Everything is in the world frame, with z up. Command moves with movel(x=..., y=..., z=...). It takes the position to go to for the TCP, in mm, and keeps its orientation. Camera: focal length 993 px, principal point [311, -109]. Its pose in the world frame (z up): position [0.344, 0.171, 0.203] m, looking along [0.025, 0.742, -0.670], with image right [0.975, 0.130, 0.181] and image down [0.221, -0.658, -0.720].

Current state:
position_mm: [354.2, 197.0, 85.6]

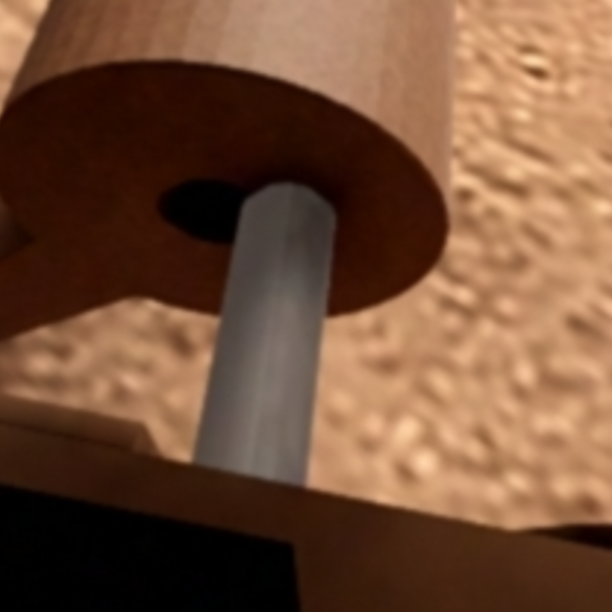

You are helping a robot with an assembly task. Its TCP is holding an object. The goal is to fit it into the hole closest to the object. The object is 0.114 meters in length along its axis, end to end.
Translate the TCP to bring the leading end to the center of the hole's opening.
movel(x=344.6, y=198.0, z=80.3)
